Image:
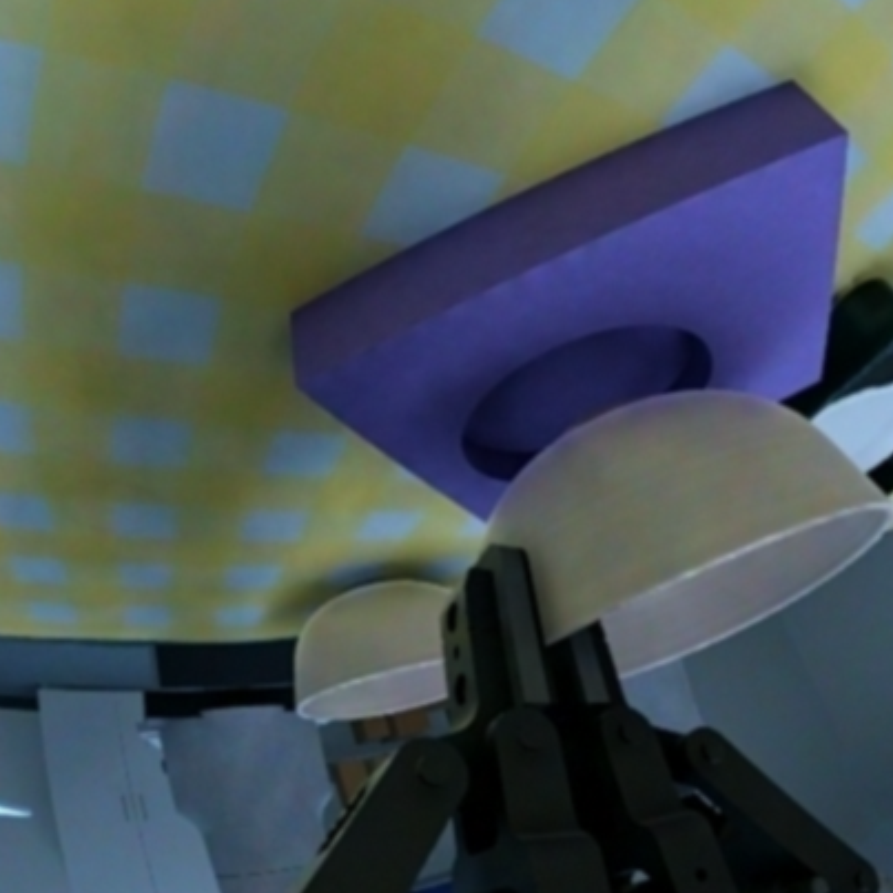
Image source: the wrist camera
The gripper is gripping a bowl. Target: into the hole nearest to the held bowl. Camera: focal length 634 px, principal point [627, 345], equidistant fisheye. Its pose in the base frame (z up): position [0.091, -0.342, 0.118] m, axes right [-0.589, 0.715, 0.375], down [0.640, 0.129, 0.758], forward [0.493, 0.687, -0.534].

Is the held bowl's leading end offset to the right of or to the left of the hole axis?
right
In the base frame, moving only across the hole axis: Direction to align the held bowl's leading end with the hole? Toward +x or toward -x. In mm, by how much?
6.0 mm +x
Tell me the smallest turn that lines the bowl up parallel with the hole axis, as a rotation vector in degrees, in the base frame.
[-1, 1, 0]
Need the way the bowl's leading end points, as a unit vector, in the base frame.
[0.02, 0.02, -1.00]
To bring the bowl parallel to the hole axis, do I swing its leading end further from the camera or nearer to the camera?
nearer
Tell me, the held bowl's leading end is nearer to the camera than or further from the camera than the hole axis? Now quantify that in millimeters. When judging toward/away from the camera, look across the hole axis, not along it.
4.2 mm nearer
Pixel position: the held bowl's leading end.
[619, 442]
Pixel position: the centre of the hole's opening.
[591, 414]
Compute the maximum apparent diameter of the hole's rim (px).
267
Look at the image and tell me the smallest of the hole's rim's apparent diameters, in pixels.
129
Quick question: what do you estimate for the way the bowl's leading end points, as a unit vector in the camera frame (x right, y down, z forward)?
[-0.37, -0.74, 0.56]
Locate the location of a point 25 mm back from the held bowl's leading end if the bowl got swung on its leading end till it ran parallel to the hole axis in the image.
[652, 515]
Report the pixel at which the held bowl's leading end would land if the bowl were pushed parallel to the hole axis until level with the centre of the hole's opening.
[601, 403]
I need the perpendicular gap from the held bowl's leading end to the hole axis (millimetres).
6.0
